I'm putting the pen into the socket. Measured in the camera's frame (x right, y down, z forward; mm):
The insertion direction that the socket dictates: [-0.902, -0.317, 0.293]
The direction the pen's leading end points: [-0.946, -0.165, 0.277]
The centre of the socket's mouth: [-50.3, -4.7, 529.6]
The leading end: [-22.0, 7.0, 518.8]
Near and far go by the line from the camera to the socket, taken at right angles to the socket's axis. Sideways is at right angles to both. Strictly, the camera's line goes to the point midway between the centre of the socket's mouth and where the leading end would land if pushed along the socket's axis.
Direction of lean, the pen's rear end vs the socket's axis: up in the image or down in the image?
up
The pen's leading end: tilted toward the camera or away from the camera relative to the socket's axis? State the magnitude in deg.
0°
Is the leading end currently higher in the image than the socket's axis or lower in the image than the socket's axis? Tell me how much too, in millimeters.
lower, 1.7 mm
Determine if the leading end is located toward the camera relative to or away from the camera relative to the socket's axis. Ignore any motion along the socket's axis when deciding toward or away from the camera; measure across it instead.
toward
